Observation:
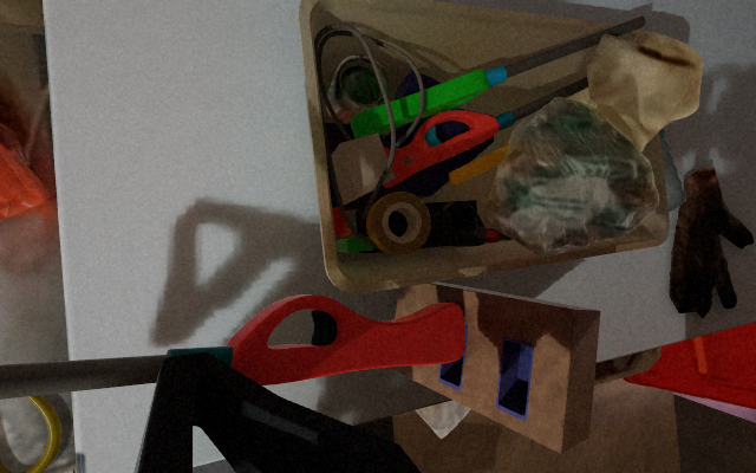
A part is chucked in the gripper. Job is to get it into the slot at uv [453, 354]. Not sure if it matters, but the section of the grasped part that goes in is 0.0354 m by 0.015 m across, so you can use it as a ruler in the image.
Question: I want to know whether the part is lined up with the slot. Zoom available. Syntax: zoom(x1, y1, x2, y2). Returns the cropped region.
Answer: zoom(280, 223, 530, 473)
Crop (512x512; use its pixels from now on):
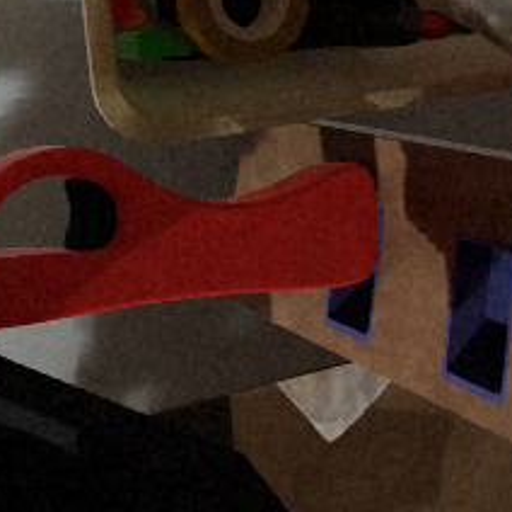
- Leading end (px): (360, 219)
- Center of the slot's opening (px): (353, 267)
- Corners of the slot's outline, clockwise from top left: (340, 204), (381, 216), (367, 335), (327, 317)
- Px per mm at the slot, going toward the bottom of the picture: 3.3
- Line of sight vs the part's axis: 36.8°
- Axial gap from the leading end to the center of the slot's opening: 0.2 mm
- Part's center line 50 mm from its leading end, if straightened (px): (249, 223)
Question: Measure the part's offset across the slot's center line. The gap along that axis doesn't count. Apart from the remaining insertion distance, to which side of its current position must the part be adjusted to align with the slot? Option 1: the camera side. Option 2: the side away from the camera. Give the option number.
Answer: 2
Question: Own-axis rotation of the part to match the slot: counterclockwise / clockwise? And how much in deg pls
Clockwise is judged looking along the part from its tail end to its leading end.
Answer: Clockwise, 9.6°
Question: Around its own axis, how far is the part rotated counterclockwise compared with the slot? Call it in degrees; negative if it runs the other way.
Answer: 9.6
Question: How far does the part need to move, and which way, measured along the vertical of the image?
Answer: 14.5 mm toward the bottom
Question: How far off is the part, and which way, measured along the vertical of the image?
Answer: 14.5 mm toward the top
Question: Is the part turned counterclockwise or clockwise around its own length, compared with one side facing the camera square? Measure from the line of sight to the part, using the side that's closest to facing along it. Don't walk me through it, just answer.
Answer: Clockwise
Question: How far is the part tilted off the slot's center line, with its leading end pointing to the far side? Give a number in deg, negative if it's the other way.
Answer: 0.2
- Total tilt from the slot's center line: 0.7°
